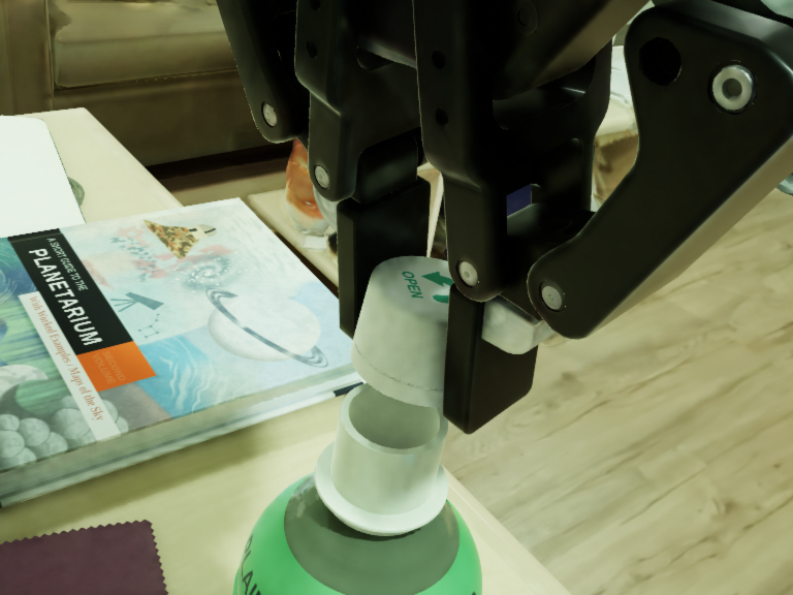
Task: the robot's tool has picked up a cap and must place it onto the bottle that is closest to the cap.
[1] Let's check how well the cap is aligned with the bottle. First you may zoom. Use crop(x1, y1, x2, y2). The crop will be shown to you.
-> crop(290, 260, 530, 500)
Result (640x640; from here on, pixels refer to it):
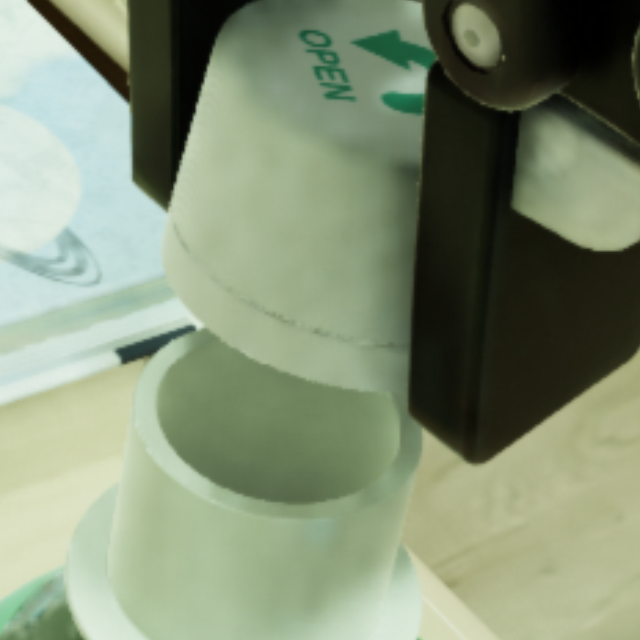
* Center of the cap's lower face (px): x=338, y=282
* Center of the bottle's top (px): x=279, y=414
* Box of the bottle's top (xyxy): [133, 317, 424, 520]
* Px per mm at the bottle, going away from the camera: 7.8
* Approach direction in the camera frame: [-0.15, 0.82, 0.55]
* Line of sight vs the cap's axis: 58 deg
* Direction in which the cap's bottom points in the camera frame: [-0.22, 0.86, 0.47]
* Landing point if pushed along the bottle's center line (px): x=316, y=381

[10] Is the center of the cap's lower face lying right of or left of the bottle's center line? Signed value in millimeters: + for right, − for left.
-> +2.6

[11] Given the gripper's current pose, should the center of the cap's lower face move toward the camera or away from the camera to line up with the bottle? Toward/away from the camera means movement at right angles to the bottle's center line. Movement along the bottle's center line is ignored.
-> Toward

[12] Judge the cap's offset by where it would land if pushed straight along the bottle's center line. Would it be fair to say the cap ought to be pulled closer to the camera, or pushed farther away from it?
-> pulled

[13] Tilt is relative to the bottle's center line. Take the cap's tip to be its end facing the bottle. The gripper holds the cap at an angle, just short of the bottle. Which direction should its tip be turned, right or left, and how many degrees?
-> Right, 3 degrees

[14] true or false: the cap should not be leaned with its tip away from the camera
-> false

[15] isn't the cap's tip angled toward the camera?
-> yes
